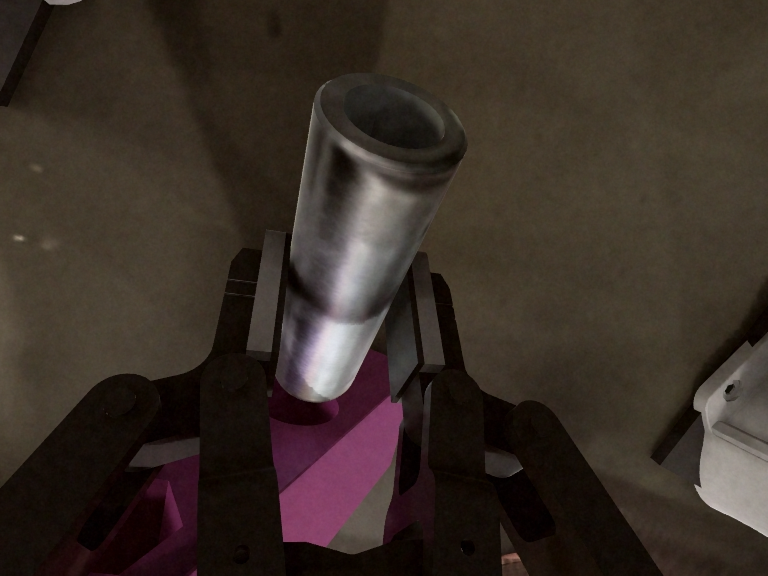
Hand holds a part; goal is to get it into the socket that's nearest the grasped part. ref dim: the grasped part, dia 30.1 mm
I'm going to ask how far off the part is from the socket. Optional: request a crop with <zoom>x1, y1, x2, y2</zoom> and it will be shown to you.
<zoom>130, 90, 550, 510</zoom>
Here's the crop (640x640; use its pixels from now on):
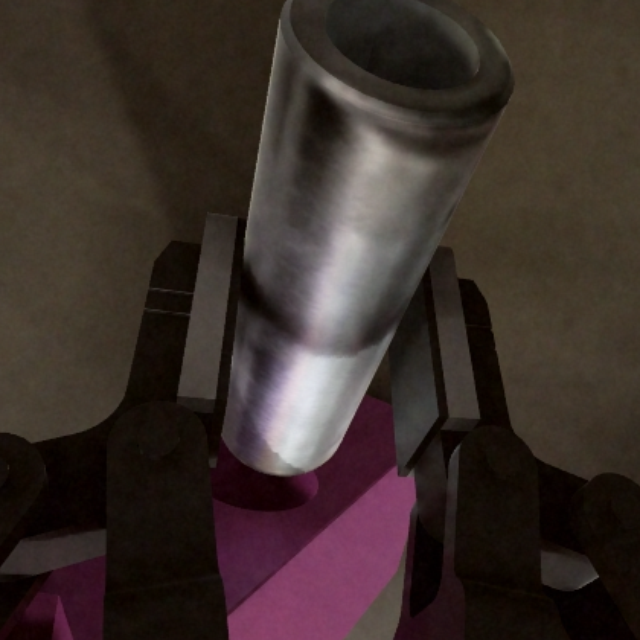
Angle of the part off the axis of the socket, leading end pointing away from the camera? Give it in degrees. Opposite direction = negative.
+37
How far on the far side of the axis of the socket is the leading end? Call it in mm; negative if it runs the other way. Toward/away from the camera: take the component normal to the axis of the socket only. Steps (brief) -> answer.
Leading end at (282, 417), socket at (254, 473)
Gap along the axis ≈ 19.5 mm
Pushed straight in, it lands at (265, 489)
Its miss has a component of 13.2 px toward the camera
Scale that way ≈ 2.1 px/mm
Offset = 13.2 / 2.1 = 6.3 mm
Final answer: -6.3
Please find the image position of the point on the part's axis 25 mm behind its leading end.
(299, 362)
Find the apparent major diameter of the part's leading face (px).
128
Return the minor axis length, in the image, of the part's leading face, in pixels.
114
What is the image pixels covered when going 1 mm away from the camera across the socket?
2.0
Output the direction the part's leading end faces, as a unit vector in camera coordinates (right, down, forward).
[-0.26, 0.59, 0.76]
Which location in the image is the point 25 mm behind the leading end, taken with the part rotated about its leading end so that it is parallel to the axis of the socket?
(305, 318)
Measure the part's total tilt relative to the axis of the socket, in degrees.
37
